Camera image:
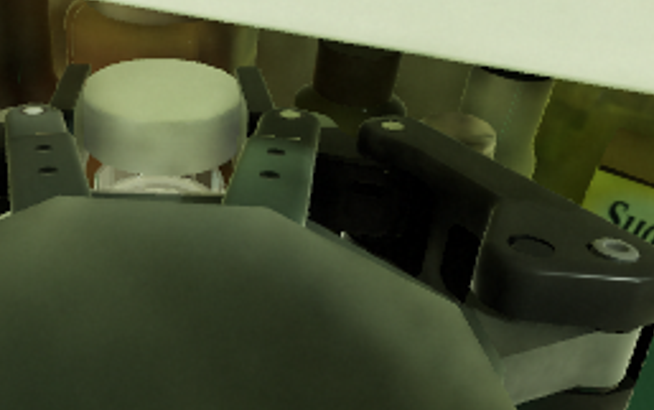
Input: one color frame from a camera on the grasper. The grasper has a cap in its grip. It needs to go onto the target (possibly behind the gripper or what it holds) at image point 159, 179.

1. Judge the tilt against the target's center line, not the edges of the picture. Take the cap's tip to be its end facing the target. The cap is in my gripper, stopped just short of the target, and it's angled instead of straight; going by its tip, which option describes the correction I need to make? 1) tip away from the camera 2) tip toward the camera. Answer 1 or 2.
1
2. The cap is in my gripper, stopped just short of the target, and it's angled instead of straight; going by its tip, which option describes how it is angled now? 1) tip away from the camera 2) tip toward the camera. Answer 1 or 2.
2
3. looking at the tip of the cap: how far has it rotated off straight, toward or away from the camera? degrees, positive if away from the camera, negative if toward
-5°
